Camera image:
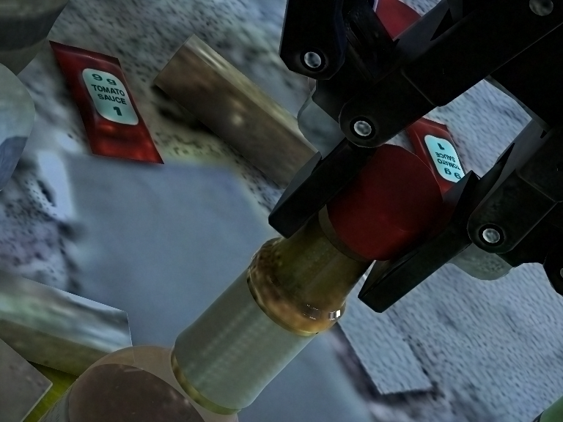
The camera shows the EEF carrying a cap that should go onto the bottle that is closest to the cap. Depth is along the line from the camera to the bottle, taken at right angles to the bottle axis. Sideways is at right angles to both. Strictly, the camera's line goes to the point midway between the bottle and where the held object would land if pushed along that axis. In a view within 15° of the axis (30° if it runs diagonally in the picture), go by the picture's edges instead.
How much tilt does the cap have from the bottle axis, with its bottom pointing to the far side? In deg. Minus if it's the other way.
+15

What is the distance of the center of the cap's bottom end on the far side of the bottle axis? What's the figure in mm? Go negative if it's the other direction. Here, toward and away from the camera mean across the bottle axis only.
-2

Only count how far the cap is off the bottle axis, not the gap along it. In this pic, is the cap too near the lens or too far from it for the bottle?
Too near
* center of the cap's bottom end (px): (367,217)
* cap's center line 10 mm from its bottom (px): (391,196)
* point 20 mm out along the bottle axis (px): (399,180)
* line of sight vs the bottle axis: 60°
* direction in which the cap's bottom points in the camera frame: [-0.51, 0.48, 0.72]
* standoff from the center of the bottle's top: 8 mm
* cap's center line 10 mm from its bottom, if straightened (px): (393,190)
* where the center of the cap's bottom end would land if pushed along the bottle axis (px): (347,238)
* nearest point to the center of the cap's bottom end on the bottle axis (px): (368,212)
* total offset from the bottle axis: 2 mm
